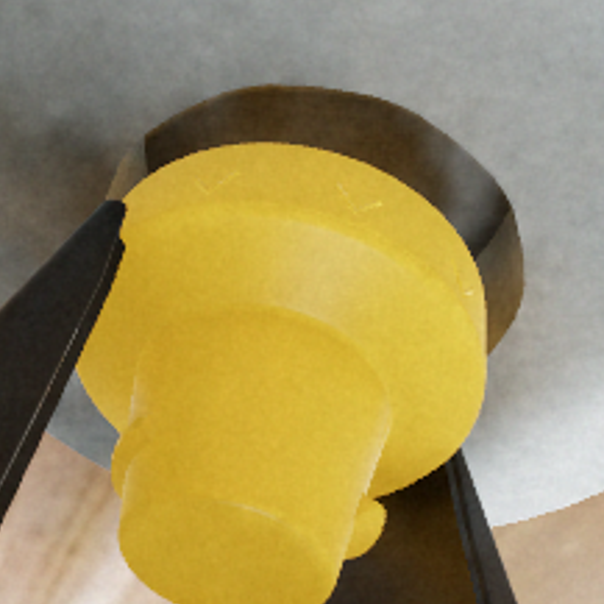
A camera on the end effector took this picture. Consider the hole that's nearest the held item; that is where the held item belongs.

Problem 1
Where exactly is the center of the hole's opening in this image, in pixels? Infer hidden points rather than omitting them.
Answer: (304, 273)
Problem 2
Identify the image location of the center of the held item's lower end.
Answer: (284, 308)
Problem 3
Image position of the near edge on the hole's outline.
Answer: (344, 88)
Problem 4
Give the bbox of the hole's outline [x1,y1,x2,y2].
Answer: [99, 85, 524, 415]
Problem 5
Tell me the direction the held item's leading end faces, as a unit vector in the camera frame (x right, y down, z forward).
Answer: [0.19, -0.63, 0.75]
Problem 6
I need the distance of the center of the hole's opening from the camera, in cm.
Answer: 9.6 cm
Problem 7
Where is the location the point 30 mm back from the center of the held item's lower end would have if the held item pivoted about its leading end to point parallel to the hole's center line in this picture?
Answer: (229, 560)
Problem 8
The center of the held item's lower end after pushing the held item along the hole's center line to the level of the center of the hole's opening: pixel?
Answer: (286, 297)
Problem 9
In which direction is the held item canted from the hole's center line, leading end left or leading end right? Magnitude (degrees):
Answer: Right, 1°
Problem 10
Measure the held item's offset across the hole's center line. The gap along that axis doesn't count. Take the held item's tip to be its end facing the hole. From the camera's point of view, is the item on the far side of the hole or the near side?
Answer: The far side
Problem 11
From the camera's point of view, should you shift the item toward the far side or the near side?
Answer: The near side
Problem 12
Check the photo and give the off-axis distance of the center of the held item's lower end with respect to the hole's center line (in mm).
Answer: 4.0 mm
